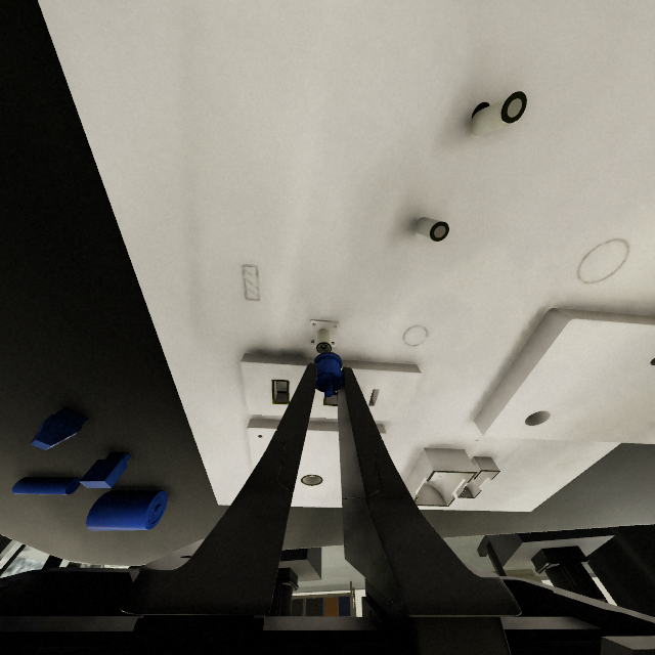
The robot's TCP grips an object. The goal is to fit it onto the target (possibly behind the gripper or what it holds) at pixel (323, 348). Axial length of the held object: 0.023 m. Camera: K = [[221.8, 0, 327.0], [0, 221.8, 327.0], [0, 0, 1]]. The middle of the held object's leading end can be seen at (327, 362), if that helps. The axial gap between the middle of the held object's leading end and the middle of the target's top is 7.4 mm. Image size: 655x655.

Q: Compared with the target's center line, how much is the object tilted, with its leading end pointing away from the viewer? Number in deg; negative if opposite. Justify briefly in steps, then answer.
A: Leading end at (327, 362)
20 mm back along its center line: (328, 390)
If it were straight, that would be at (328, 390)
The difference has a component of 0.1 px toward the viewer
At about 1.57 px/mm, that's 0.1 / 1.57 = 0.1 mm
Its tail end leans asin(0.1 / 20) = 0° that way
Answer: 0
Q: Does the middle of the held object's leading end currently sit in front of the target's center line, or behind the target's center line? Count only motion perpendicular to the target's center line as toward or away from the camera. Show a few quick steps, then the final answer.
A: Leading end at (327, 362), target at (323, 348)
Gap along the axis ≈ 7.4 mm
Pushed straight on, it lands at (327, 353)
Its miss has a component of 4.6 px away from the viewer
Scale that way ≈ 1.44 px/mm
Offset = 4.6 / 1.44 = 3.2 mm
Answer: behind
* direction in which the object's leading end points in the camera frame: [-0.02, -0.51, 0.86]
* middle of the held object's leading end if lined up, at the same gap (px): (323, 357)
